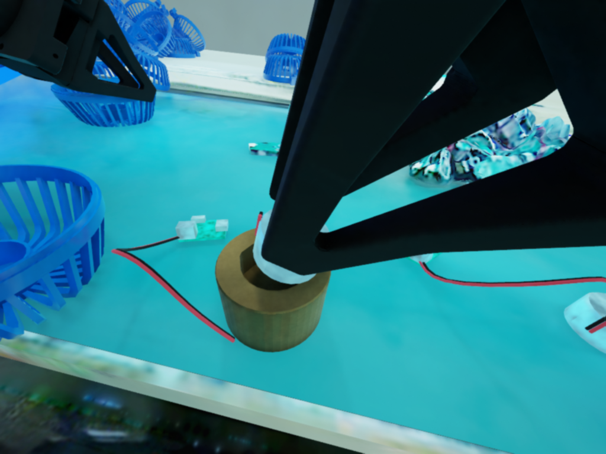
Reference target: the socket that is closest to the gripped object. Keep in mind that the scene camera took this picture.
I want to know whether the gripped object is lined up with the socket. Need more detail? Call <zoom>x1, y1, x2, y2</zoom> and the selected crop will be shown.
<zoom>160, 160, 350, 350</zoom>
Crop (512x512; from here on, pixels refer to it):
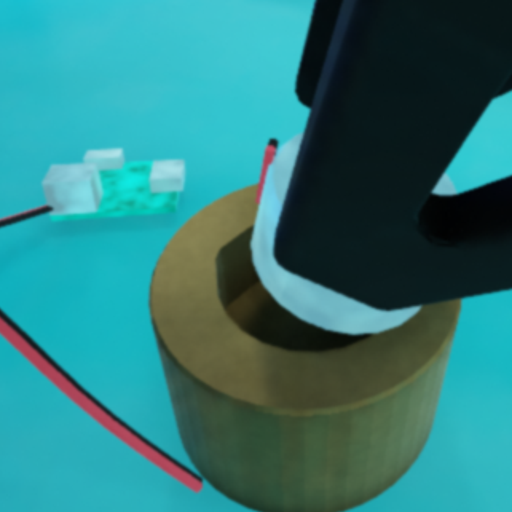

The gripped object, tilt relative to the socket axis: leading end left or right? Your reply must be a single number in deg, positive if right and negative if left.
-11.9

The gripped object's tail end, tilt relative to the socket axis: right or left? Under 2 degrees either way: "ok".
Right

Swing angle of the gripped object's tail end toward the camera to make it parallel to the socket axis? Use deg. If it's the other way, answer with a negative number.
-4.8

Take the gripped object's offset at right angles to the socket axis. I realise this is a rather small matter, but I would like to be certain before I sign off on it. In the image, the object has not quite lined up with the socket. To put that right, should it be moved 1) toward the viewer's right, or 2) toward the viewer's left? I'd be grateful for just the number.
2

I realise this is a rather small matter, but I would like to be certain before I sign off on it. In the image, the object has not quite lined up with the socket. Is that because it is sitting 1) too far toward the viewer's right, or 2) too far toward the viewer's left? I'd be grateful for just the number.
1

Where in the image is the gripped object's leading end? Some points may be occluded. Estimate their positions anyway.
(345, 252)

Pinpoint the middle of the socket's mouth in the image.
(310, 271)

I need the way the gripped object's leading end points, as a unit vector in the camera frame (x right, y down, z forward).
[-0.29, 0.69, 0.66]

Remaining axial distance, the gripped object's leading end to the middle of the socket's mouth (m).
0.003 m

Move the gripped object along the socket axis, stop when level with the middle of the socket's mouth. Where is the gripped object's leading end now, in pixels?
(344, 270)

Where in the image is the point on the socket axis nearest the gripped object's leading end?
(310, 253)
